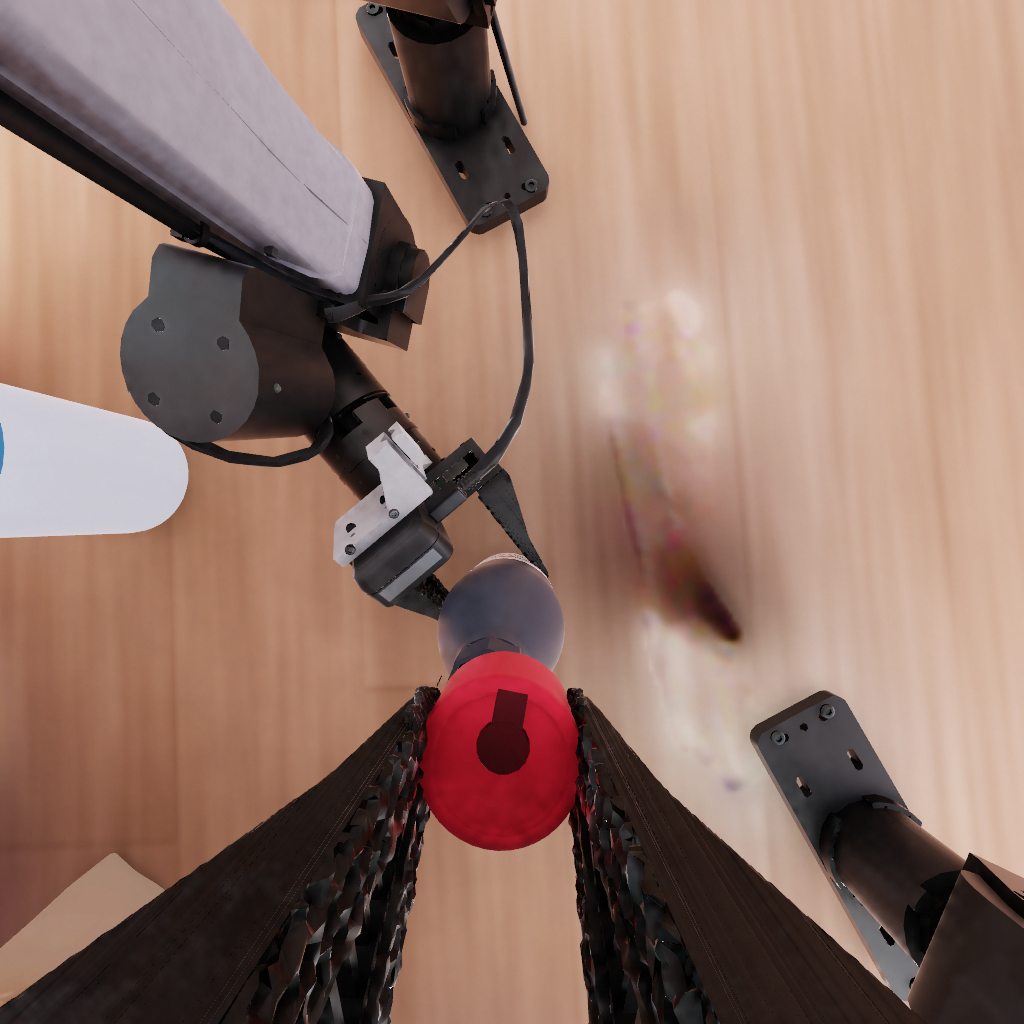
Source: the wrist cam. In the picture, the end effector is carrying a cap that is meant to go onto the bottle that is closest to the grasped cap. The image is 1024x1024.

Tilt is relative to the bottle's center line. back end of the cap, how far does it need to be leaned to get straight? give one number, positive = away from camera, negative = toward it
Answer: +2°
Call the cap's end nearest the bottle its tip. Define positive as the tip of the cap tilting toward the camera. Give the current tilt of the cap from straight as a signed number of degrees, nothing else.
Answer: -2
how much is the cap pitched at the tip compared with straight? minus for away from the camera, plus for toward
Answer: -2°
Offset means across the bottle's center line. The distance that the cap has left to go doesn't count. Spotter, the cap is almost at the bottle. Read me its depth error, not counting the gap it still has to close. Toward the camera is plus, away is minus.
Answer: +4.8 mm
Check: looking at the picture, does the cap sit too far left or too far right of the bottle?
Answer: Too far right
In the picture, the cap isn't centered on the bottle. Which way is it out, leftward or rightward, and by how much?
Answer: Rightward, 5.3 mm
